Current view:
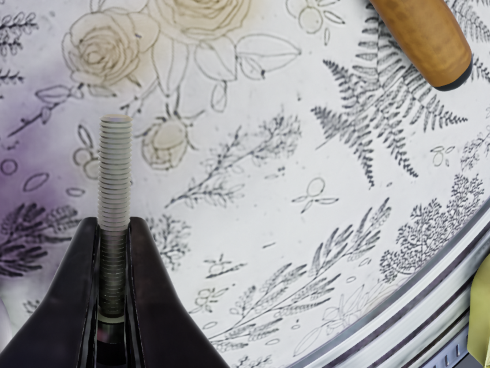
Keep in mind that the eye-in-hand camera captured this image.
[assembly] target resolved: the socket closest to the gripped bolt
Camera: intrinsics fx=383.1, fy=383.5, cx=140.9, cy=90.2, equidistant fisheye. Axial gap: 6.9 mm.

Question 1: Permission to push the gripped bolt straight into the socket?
Yes. It's lined up and straight, so slide it straight in.
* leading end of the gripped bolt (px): (112,330)
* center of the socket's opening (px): (112,347)
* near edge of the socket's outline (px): (112,365)
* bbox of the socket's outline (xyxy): [85, 331, 139, 365]
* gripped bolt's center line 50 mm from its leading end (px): (114,168)
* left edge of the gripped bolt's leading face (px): (89,329)
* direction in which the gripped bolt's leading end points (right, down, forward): [-0.04, 1.00, 0.08]
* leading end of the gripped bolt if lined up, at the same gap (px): (112,331)
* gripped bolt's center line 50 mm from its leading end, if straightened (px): (114,169)
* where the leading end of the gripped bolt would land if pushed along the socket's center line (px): (112,347)
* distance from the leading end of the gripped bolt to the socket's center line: 0.4 mm
